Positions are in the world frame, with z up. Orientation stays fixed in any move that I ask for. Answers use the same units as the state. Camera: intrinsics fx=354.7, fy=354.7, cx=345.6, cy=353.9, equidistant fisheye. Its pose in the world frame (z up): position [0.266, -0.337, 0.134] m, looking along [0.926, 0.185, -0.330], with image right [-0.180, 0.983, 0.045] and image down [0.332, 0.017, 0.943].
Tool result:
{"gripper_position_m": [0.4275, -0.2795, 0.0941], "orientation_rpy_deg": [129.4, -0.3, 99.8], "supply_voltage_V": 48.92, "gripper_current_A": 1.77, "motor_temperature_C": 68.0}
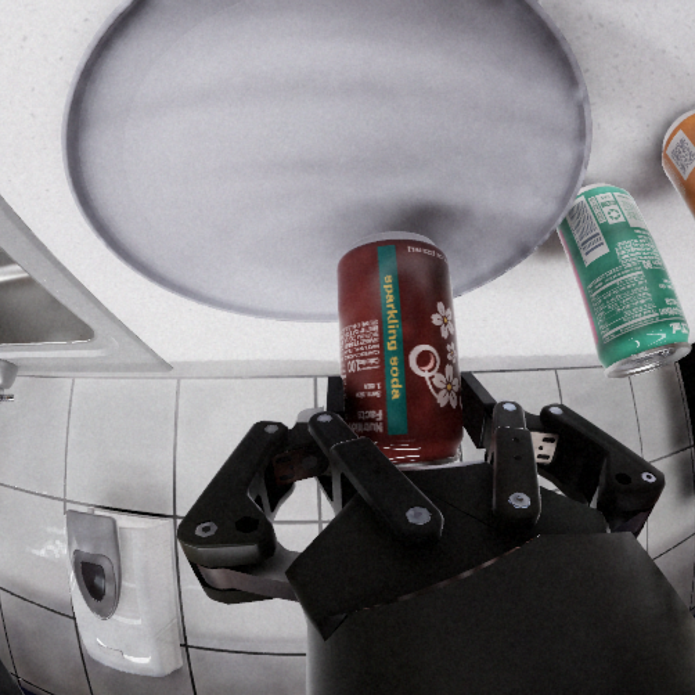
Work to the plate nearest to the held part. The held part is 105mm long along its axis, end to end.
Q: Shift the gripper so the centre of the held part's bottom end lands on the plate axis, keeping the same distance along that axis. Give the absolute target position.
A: [0.4152, -0.3140, 0.0941]
